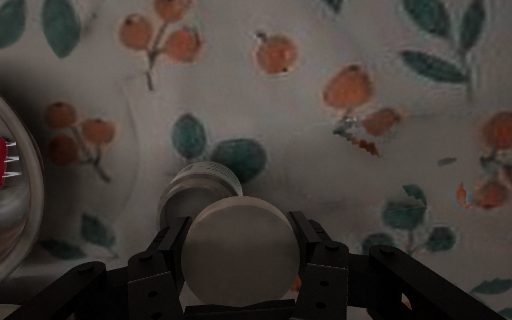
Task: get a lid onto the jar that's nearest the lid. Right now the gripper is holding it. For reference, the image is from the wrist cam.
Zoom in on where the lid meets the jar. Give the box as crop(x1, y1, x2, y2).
crop(90, 40, 370, 320)
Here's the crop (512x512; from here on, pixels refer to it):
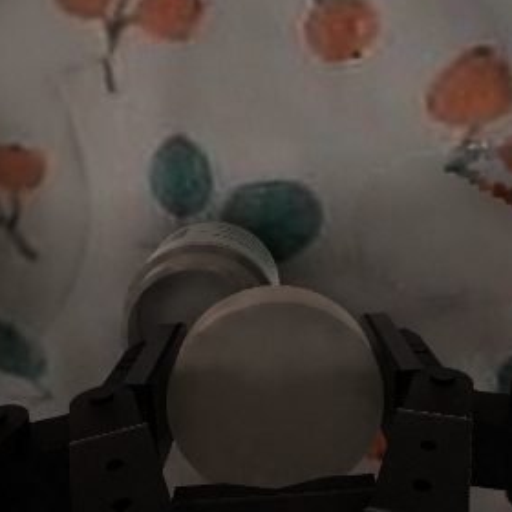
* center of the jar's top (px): [196, 335]
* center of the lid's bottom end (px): [276, 380]
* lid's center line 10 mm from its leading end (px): [276, 401]
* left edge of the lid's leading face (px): [175, 367]
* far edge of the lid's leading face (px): [260, 469]
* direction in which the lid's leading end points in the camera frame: [-0.05, -0.20, 0.98]
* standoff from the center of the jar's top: 19 mm
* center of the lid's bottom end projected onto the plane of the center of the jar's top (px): [275, 348]
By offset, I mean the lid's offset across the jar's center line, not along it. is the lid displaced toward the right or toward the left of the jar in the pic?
toward the right
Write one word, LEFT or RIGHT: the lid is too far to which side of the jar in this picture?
RIGHT
